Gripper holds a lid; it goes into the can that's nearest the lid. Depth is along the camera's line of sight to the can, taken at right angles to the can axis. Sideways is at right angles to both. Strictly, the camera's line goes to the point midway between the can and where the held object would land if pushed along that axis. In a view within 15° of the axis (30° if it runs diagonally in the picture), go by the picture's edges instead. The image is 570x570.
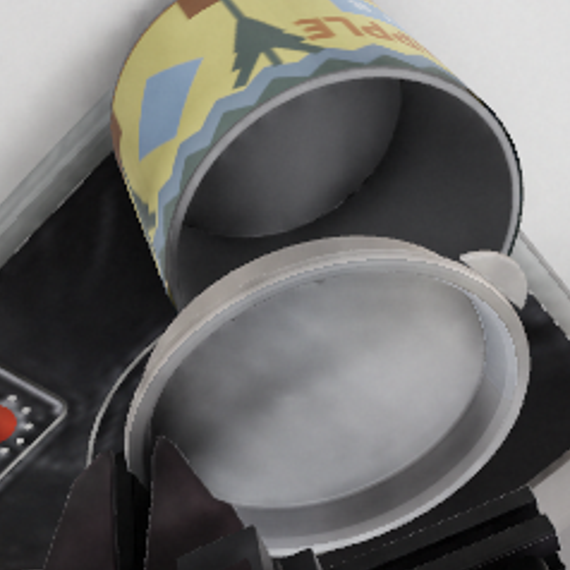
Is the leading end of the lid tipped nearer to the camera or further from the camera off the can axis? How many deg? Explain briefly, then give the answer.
If it were straight, the lid would be seen about 46° from end-on
It's seen about 48° from end-on
Its back end leans 48 - 46 = 2° further from the camera, so its leading end points nearer to the camera
So: nearer, 2 deg
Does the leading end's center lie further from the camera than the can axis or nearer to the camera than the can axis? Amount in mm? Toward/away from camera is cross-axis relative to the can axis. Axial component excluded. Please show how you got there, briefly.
Leading end at [319, 384], can at [353, 242]
Gap along the axis ≈ 16.2 mm
Pushed straight in, it lands at [288, 323]
Its miss has a component of 38.6 px further from the camera
Scale that way ≈ 4.54 px/mm
Offset = 38.6 / 4.54 = 8.5 mm
So: further, 8.5 mm
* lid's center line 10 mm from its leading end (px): [337, 429]
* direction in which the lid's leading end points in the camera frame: [-0.23, -0.74, 0.63]
